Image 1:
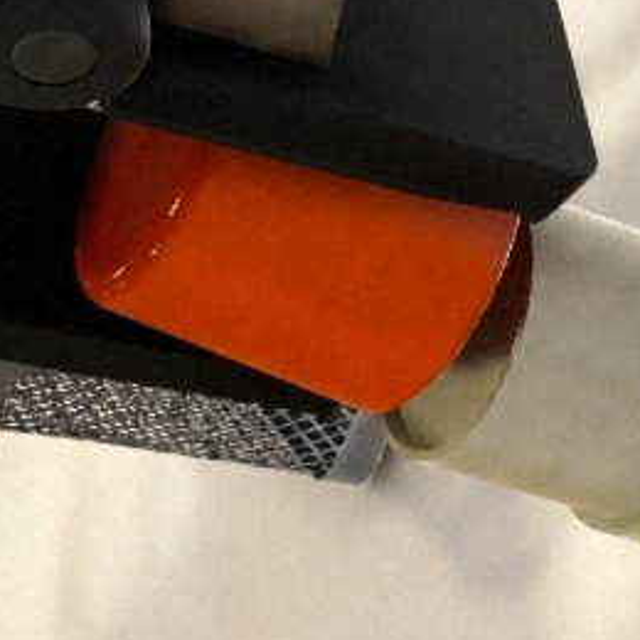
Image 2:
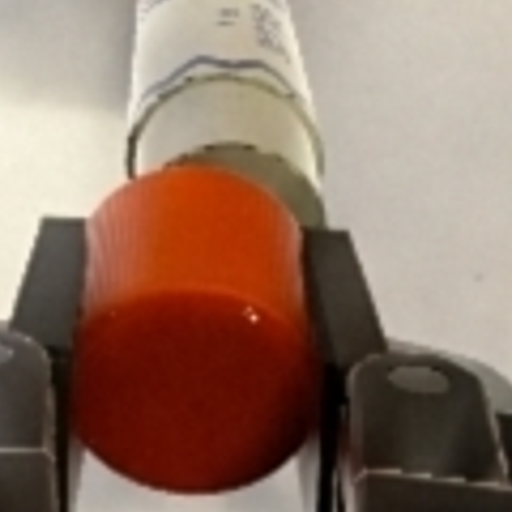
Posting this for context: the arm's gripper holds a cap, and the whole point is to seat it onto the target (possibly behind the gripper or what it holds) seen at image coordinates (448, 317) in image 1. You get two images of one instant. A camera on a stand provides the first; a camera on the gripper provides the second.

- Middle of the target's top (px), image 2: (229, 231)
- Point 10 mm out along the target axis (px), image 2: (232, 272)
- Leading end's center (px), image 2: (191, 263)
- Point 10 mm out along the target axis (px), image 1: (341, 283)
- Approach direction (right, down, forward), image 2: [0.08, -0.31, 0.95]
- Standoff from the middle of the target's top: 4.7 mm
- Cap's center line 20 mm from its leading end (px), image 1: (204, 153)
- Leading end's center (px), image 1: (428, 250)
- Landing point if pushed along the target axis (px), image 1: (478, 267)
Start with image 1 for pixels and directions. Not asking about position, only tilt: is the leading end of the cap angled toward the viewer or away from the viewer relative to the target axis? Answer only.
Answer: Toward
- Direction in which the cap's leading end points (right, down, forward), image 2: [0.10, -0.39, 0.92]
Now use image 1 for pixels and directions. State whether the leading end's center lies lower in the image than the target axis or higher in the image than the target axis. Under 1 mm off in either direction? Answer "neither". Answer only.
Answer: Higher
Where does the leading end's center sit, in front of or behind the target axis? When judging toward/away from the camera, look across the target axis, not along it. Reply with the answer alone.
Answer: In front
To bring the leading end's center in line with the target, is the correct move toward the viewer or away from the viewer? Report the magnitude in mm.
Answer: Away, 2.1 mm
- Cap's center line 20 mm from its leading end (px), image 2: (189, 373)
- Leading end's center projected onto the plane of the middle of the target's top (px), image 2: (190, 244)
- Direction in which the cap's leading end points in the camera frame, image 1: [0.83, 0.38, 0.40]
